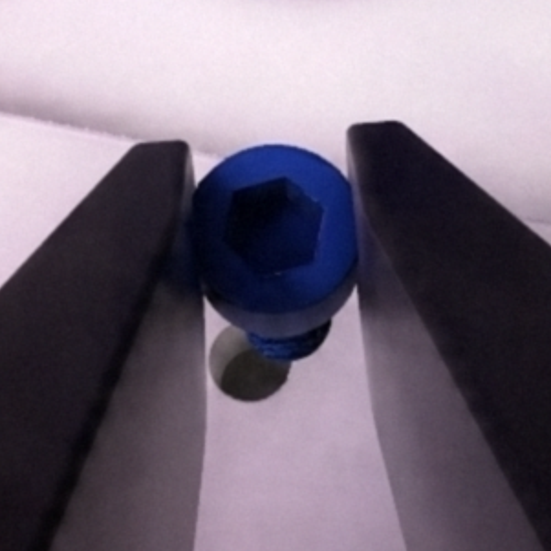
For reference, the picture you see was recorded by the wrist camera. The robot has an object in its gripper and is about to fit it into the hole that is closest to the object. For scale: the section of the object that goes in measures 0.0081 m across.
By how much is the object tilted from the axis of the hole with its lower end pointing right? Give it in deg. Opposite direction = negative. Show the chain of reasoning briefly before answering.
Lower end at [287, 317]
20 mm back along its center line: [278, 257]
If it were straight, that would be at [277, 252]
The difference has a component of 0.7 px right
At about 13.02 px/mm, that's 0.7 / 13.02 = 0.1 mm
Its upper end leans asin(0.1 / 20) = 0° that way
Answer: 0
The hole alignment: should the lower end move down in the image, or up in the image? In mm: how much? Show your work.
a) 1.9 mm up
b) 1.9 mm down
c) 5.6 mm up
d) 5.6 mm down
Lower end at [287, 317], hole at [250, 359]
Gap along the axis ≈ 26.7 mm
Pushed straight in, it lands at [295, 377]
Its miss has a component of 17.6 px down in the image
Scale that way ≈ 9.06 px/mm
Offset = 17.6 / 9.06 = 1.9 mm
Answer: a
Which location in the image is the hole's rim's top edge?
[250, 319]
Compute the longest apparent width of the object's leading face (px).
90
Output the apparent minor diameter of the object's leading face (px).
87
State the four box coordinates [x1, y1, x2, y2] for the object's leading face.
[242, 273, 331, 361]
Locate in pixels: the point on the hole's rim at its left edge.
[209, 360]
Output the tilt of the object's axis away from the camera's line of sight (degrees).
13
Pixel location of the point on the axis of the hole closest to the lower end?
[232, 296]
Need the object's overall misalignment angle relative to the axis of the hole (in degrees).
1
